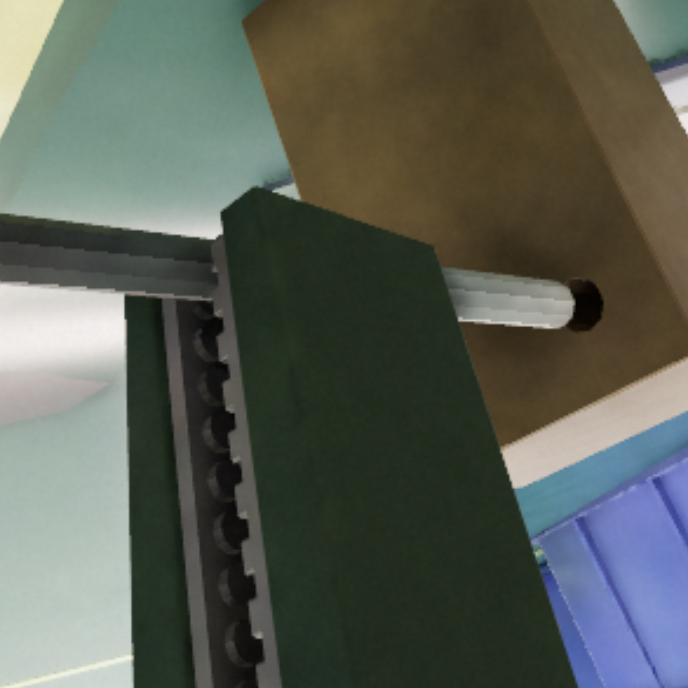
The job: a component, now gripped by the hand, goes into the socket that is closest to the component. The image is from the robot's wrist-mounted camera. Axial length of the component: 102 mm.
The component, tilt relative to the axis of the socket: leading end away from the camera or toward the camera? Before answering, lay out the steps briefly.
If it were straight, the component would be seen about 31° from end-on
It's seen about 34° from end-on
Its rear end leans 34 - 31 = 3° away from the camera, so its leading end points toward the camera
So: toward
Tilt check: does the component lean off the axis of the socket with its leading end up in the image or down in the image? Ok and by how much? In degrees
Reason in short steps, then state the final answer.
Leading end at (559, 305)
50 mm back along its center line: (251, 274)
If it were straight, that would be at (265, 283)
The difference has a component of 8.7 px up in the image
At about 11.06 px/mm, that's 8.7 / 11.06 = 0.8 mm
Its rear end leans asin(0.8 / 50) = 1° that way, so its leading end points down in the image
So: down, 1°
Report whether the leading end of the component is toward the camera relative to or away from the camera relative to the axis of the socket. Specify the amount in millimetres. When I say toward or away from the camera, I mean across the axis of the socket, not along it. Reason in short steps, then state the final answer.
Leading end at (559, 305), socket at (578, 304)
Gap along the axis ≈ 0.7 mm
Pushed straight in, it lands at (562, 305)
Its miss has a component of 16.1 px away from the camera
Scale that way ≈ 7.46 px/mm
Offset = 16.1 / 7.46 = 2.2 mm
So: away, 2.2 mm
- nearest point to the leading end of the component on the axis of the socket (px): (575, 304)
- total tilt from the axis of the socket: 2°
